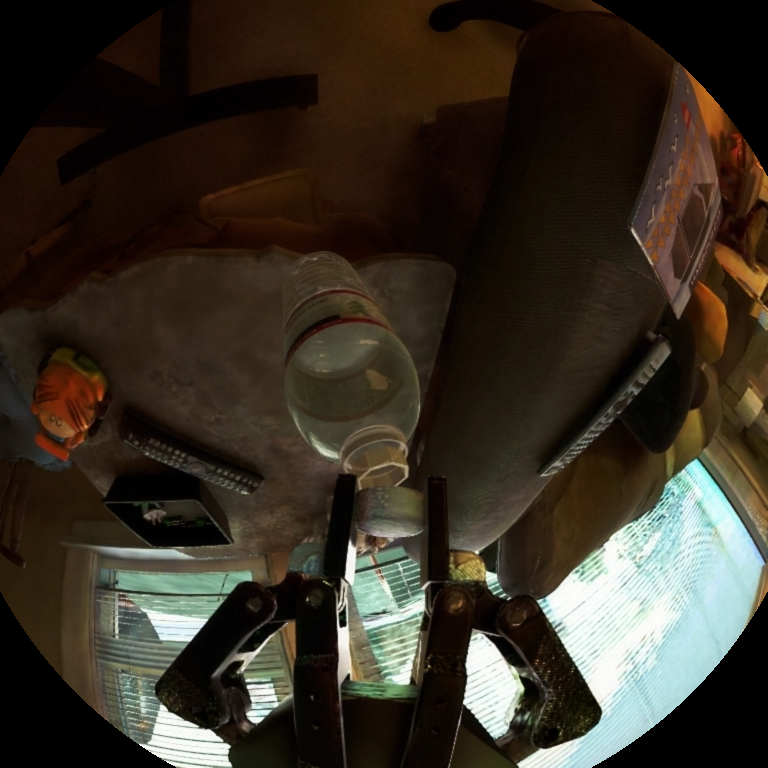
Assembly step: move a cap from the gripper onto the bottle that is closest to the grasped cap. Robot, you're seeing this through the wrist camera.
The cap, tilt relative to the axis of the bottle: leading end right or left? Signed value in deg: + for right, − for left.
20
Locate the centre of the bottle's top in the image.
x=383, y=479
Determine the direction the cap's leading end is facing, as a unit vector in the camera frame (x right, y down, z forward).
[0.05, -0.71, 0.70]
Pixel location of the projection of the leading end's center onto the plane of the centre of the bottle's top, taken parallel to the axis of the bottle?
x=383, y=480
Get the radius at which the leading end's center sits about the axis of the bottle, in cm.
0.1 cm
